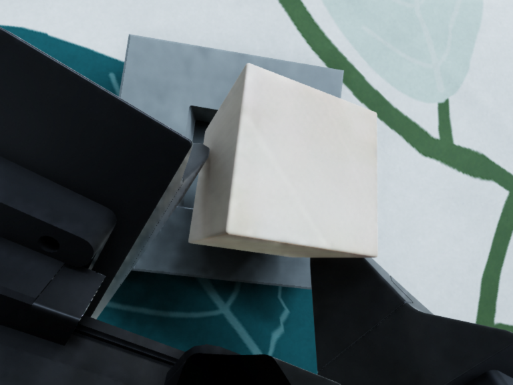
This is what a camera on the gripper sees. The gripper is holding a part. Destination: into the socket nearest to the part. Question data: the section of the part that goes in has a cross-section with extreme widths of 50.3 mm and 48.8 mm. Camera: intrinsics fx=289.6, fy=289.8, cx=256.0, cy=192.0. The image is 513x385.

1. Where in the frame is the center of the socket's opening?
(232, 163)

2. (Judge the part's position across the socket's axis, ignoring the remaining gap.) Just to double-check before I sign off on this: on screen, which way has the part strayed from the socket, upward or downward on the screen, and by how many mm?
Downward, 16 mm

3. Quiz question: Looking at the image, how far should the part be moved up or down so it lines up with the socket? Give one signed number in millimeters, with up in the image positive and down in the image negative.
+16 mm

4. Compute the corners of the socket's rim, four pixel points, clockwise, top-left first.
(189, 105), (288, 120), (276, 220), (174, 208)

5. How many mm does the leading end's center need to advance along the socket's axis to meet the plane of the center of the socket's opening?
Unclear when looking along the axis: roughly 1 to 17 mm. A look from the side would help.

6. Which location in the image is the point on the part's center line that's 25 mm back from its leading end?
(275, 182)

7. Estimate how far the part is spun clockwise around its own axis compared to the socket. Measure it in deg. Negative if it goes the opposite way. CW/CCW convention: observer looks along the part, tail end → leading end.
+1

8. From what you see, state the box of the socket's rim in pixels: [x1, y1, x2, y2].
[174, 105, 288, 220]

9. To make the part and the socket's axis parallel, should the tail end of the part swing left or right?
Left

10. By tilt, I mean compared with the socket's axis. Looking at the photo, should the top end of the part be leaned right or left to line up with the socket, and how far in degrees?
Left, 18°

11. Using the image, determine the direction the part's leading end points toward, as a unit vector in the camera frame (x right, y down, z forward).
[-0.39, 0.19, 0.90]

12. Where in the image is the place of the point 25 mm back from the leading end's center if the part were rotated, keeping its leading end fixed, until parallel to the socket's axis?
(254, 192)

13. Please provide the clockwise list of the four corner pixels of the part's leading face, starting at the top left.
(205, 130), (300, 155), (293, 257), (187, 244)

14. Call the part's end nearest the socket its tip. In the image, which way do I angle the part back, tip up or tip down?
Tip up

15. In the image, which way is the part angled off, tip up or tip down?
Tip down

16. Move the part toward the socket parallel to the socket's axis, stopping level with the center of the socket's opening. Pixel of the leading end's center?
(248, 196)

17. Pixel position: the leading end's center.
(250, 195)
